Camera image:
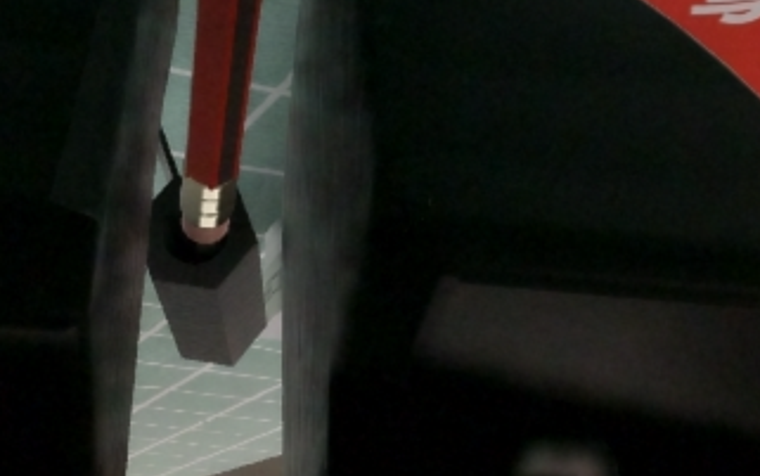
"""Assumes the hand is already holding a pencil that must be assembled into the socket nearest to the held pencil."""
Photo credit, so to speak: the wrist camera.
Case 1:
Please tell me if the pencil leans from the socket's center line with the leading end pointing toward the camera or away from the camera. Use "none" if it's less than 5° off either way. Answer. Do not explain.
Toward
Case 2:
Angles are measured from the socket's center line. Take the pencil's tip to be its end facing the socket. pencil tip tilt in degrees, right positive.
-9
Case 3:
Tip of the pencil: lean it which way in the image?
Right
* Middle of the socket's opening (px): (195, 230)
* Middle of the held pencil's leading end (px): (204, 225)
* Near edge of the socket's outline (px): (202, 263)
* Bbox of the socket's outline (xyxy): [161, 198, 228, 264]
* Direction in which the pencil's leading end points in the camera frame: [-0.09, 0.63, 0.77]
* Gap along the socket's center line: 2.4 mm
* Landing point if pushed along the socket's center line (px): (205, 230)
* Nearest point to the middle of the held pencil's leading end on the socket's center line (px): (193, 225)
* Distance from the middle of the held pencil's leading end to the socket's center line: 1.6 mm
